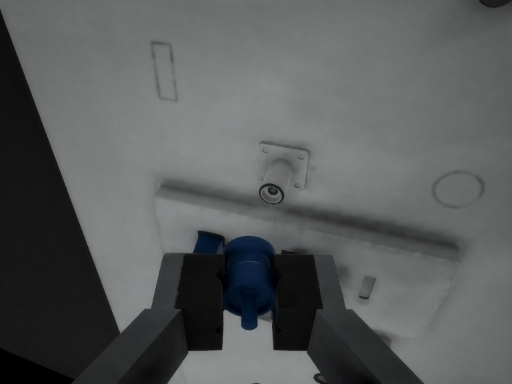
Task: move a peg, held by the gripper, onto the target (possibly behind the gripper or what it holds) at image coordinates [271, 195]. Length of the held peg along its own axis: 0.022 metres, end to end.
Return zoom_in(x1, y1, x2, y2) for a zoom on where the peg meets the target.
zoom_in(130, 164, 350, 384)
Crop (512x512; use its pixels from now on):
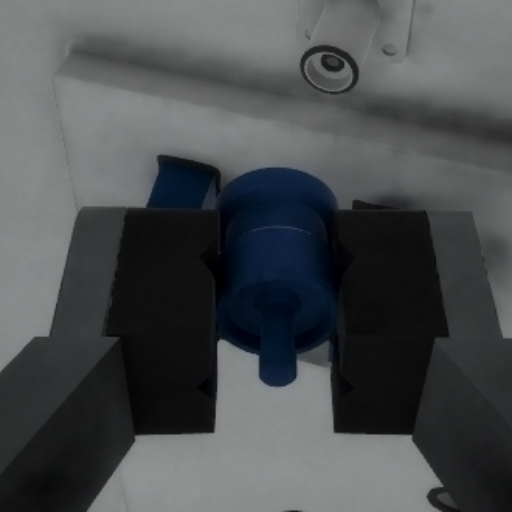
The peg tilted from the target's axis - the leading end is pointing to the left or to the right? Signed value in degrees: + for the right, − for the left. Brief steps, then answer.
Leading end at [276, 212]
20 mm back along its center line: [277, 356]
If it were straight, that would be at [217, 359]
The difference has a component of 53.8 px to the right
At about 10.23 px/mm, that's 53.8 / 10.23 = 5.3 mm
Its rear end leans asin(5.3 / 20) = 15° that way, so its leading end points to the left
Answer: -15
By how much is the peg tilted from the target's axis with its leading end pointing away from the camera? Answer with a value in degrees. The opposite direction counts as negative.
9
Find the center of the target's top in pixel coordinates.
[328, 72]
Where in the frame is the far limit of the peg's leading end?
[261, 255]
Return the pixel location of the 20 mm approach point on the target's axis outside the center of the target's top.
[287, 172]
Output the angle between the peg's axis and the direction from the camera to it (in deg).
44°
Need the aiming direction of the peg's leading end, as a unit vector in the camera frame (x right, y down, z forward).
[-0.02, -0.57, 0.82]
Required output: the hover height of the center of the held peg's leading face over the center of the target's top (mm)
26.3 mm
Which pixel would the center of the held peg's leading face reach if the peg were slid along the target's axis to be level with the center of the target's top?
[331, 73]
